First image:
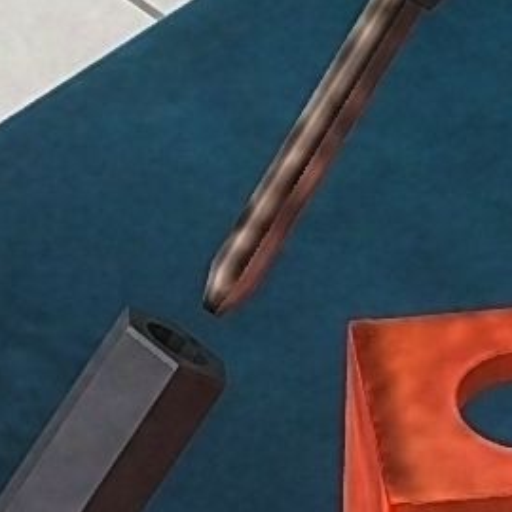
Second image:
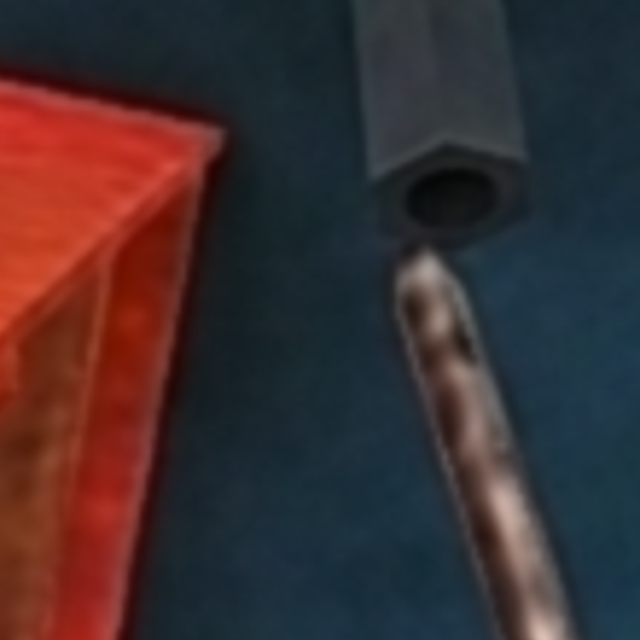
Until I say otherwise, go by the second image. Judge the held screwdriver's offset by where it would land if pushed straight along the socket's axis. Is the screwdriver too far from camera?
No
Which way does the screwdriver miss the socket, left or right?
left
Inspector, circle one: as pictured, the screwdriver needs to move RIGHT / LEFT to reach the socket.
Right
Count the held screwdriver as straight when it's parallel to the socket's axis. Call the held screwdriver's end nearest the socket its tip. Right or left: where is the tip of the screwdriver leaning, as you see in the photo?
left
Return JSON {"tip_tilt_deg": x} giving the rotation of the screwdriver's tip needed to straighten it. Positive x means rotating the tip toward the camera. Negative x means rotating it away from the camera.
{"tip_tilt_deg": -5}
